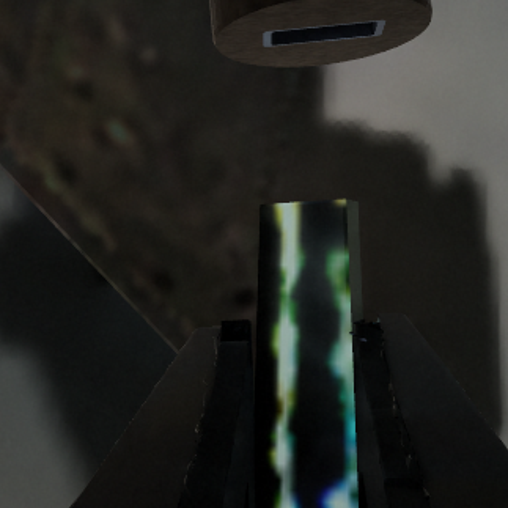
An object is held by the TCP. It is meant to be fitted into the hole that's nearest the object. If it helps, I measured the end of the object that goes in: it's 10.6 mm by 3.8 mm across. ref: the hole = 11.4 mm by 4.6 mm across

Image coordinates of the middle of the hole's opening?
(323, 33)
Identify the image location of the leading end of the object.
(308, 202)
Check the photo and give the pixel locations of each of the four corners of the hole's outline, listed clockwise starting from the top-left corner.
(271, 32), (378, 21), (373, 35), (271, 45)
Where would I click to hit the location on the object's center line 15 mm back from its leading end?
(309, 359)
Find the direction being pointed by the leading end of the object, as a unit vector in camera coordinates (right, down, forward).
[-0.01, -0.96, 0.29]
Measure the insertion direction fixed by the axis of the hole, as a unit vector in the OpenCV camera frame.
[-0.12, -0.93, 0.34]
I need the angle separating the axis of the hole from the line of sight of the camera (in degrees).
72°
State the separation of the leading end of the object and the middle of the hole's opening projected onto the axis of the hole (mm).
17.8 mm
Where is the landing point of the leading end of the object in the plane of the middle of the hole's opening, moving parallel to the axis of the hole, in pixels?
(289, 36)
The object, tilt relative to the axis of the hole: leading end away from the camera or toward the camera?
toward
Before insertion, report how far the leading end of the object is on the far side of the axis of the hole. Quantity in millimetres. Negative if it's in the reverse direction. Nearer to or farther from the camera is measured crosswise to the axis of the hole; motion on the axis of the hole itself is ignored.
-0.5
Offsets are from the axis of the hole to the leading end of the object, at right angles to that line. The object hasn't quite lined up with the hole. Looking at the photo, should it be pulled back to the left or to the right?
It should be pulled back to the right.
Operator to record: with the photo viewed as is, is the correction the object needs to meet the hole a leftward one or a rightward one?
Rightward
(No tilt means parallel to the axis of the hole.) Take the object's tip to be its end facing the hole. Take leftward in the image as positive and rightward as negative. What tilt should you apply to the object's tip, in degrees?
6°
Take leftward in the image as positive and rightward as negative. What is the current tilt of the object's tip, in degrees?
-6°
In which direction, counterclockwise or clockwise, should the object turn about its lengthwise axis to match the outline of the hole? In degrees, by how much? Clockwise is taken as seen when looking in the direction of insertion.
clockwise, 26°
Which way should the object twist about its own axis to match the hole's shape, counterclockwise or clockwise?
clockwise
